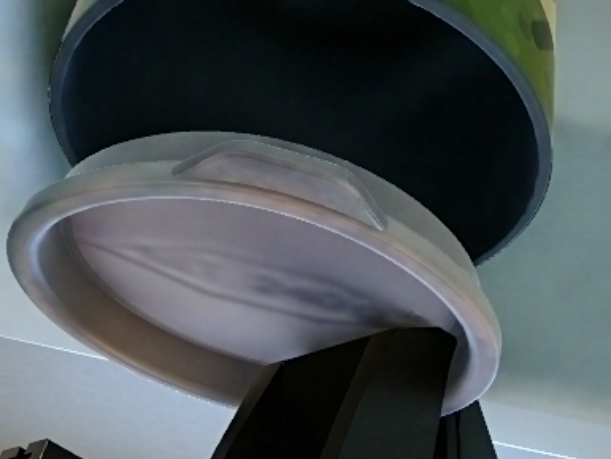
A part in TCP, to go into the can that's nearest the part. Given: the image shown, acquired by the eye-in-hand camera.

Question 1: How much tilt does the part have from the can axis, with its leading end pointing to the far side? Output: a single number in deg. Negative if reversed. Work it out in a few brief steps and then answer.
Leading end at [267, 269]
10 mm back along its center line: [248, 335]
If it were straight, that would be at [253, 333]
The difference has a component of 2.6 px to the far side
At about 3.58 px/mm, that's 2.6 / 3.58 = 0.7 mm
Its tail end leans asin(0.7 / 10) = 4° that way, so its leading end points to the near side
=> -4
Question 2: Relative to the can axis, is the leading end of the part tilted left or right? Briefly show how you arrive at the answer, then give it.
Leading end at [267, 269]
10 mm back along its center line: [248, 335]
If it were straight, that would be at [253, 333]
The difference has a component of 4.4 px left
At about 7.7 px/mm, that's 4.4 / 7.7 = 0.6 mm
Its tail end leans asin(0.6 / 10) = 3° that way, so its leading end points right
=> Right
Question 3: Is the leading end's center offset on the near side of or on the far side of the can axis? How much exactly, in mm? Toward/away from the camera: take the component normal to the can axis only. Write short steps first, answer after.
Leading end at [267, 269], can at [294, 165]
Gap along the axis ≈ 7.9 mm
Pushed straight in, it lands at [276, 222]
Its miss has a component of 58.8 px to the far side
Scale that way ≈ 4.52 px/mm
Offset = 58.8 / 4.52 = 13.0 mm
=> 13.0 mm to the far side
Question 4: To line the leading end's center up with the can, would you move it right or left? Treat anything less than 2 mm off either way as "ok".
ok
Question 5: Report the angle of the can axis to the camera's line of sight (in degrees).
51
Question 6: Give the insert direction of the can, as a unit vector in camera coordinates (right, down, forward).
[0.16, -0.85, 0.50]
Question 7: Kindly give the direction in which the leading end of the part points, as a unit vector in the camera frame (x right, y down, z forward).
[0.22, -0.87, 0.44]
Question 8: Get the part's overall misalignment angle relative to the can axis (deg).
5
